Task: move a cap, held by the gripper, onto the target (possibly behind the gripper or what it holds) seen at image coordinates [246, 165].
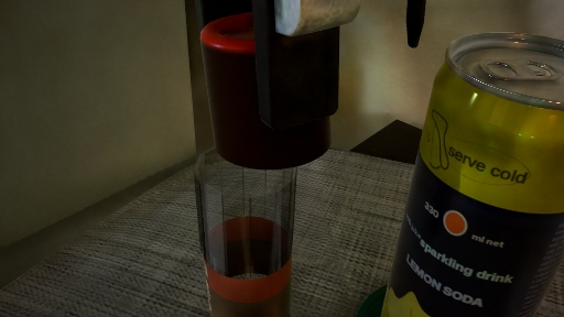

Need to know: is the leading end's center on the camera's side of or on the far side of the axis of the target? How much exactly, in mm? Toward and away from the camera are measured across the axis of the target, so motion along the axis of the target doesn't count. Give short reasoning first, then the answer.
Leading end at (273, 140), target at (246, 165)
Gap along the axis ≈ 4.0 mm
Pushed straight on, it lands at (273, 150)
Its miss has a component of 15.8 px away from the camera
Scale that way ≈ 1.71 px/mm
Offset = 15.8 / 1.71 = 9.2 mm
Answer: far side, 9.2 mm
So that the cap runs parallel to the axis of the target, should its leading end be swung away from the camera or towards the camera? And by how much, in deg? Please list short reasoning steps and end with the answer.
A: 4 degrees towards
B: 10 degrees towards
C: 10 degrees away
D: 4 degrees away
Leading end at (273, 140)
10 mm back along its center line: (272, 112)
If it were straight, that would be at (273, 113)
The difference has a component of 1.1 px away from the camera
At about 1.51 px/mm, that's 1.1 / 1.51 = 0.7 mm
Its rear end leans asin(0.7 / 10) = 4° that way, so its leading end points towards the camera
Answer: D
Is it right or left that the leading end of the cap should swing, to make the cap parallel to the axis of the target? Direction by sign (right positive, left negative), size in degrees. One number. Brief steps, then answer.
Leading end at (273, 140)
10 mm back along its center line: (272, 112)
If it were straight, that would be at (273, 113)
The difference has a component of 1.9 px left
At about 3.12 px/mm, that's 1.9 / 3.12 = 0.6 mm
Its rear end leans asin(0.6 / 10) = 3° that way, so its leading end points right
Answer: -3
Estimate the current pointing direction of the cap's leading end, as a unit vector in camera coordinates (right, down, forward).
[0.03, 0.86, 0.50]
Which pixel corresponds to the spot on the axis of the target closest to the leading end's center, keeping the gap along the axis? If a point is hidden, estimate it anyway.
(246, 155)
